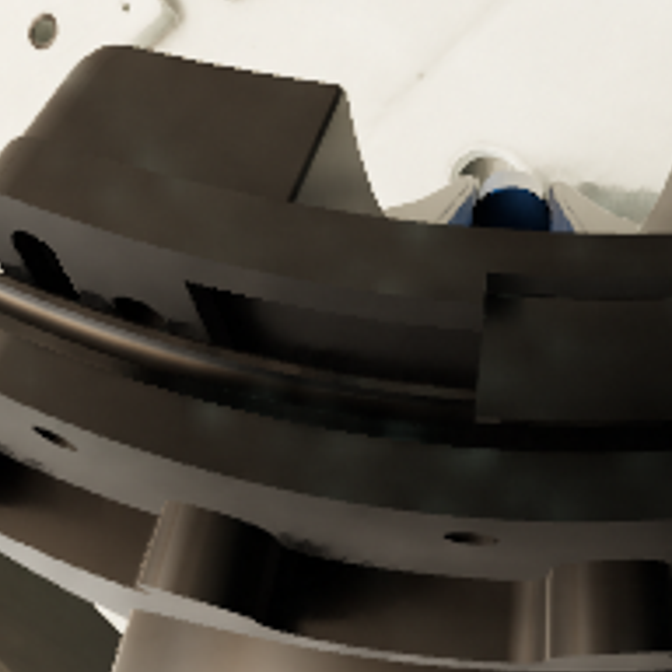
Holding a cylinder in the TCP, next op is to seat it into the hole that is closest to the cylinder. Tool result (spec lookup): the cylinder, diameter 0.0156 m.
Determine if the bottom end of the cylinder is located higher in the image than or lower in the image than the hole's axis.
Lower
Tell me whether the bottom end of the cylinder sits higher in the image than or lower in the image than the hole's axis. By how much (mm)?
5.4 mm lower
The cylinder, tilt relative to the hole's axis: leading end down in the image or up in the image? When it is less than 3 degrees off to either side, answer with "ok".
Up
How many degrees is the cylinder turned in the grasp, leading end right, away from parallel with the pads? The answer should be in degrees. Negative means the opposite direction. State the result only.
-1
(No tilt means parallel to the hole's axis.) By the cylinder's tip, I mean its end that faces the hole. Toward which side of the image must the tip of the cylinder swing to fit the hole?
Right
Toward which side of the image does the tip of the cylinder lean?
Left
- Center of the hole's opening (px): (484, 180)
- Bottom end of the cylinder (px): (511, 199)
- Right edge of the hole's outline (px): (518, 181)
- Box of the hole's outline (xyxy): [450, 149, 518, 212]
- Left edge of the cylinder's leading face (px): (478, 199)
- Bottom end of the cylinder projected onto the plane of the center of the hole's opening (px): (513, 201)
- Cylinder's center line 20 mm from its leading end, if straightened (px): (504, 193)
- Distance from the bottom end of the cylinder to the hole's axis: 9.1 mm
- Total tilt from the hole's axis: 11 degrees
